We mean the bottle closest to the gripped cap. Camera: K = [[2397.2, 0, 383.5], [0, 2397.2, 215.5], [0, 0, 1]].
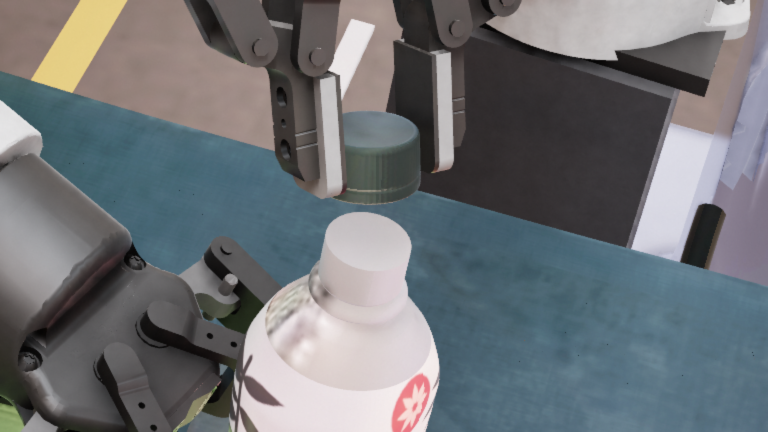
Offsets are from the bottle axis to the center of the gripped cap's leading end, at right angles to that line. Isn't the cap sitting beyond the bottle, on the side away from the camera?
No
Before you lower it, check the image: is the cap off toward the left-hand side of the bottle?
Yes
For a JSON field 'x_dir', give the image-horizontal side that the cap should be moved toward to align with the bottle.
right
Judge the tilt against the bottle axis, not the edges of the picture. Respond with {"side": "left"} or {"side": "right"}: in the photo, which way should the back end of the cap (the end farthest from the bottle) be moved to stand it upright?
{"side": "right"}
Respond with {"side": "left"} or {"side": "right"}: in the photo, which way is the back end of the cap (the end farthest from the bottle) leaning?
{"side": "left"}
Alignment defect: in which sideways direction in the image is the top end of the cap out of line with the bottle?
Left
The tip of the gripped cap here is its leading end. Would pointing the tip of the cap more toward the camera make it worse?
Yes
